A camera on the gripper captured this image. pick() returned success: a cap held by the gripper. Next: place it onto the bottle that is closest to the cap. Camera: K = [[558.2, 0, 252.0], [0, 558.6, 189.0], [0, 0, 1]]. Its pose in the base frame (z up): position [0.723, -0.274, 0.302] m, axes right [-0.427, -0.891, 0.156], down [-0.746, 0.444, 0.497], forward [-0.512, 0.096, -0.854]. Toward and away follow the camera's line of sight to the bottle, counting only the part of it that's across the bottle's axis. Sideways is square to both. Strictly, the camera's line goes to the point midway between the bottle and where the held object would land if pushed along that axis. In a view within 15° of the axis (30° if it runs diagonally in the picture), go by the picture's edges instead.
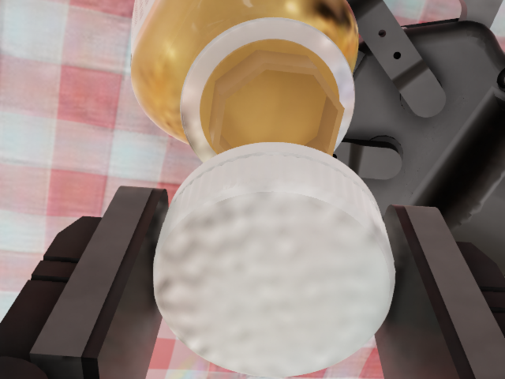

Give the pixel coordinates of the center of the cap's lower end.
[273, 241]
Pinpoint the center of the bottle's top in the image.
[278, 127]
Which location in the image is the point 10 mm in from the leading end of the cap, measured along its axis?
[272, 278]
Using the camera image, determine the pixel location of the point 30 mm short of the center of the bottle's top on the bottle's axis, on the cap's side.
[312, 196]
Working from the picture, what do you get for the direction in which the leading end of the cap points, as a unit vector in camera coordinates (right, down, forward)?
[0.04, -0.48, 0.88]
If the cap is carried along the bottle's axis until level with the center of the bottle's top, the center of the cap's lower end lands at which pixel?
[241, 142]
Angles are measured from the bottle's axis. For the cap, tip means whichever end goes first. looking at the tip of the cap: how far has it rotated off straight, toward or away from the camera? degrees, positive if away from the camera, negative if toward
+6°
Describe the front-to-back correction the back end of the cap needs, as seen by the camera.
Leaning away from the camera
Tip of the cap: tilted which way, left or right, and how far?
10° to the right
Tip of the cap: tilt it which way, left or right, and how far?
10° to the left
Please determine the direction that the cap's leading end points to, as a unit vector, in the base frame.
[-0.11, -0.16, -0.98]
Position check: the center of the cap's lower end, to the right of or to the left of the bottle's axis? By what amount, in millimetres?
Left, 9 mm
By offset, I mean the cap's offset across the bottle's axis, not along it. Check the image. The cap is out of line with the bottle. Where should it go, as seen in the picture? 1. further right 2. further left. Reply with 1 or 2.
1
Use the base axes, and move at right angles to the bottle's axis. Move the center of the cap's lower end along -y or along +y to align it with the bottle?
-y
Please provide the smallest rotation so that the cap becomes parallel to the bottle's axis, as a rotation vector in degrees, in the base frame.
[9, -6, 0]
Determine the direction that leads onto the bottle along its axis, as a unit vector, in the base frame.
[0.00, 0.00, -1.00]
